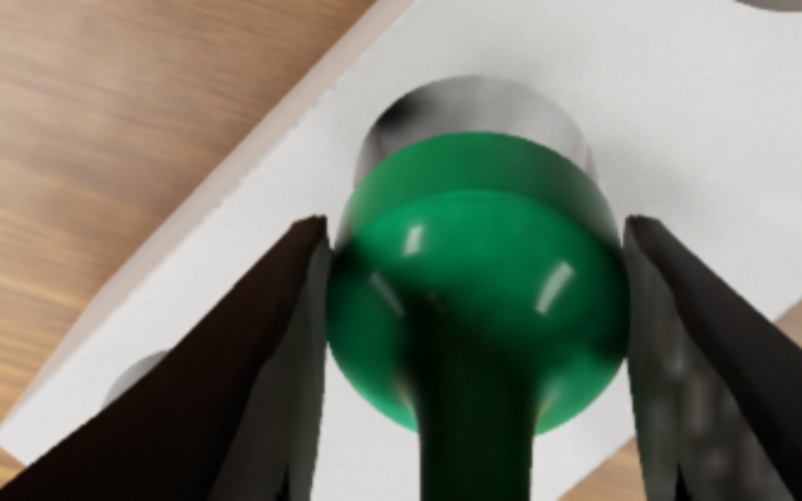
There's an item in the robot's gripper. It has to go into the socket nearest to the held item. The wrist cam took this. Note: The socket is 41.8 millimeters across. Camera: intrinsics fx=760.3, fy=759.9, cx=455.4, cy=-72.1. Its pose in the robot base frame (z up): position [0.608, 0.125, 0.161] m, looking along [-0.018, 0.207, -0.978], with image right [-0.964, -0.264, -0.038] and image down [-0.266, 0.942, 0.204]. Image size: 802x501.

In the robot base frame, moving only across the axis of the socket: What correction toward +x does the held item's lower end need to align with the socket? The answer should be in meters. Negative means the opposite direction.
0.0001

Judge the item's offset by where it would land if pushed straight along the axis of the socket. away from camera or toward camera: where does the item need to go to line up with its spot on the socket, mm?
away from camera, 1.7 mm

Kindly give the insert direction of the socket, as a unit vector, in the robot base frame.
[0.00, 0.00, -1.00]
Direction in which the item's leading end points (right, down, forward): [0.03, -0.31, 0.95]
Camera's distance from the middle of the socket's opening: 13.7 cm

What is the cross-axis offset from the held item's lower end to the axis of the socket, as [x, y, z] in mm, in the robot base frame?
[0.1, 1.8, 0.0]

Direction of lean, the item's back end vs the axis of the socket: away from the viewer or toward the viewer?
Away

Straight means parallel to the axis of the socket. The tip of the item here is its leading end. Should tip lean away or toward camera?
away

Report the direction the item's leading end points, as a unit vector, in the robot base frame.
[0.04, -0.10, -0.99]
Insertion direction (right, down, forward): [0.04, -0.20, 0.98]
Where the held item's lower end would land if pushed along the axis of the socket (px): [478, 180]
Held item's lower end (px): [477, 253]
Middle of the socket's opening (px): [475, 190]
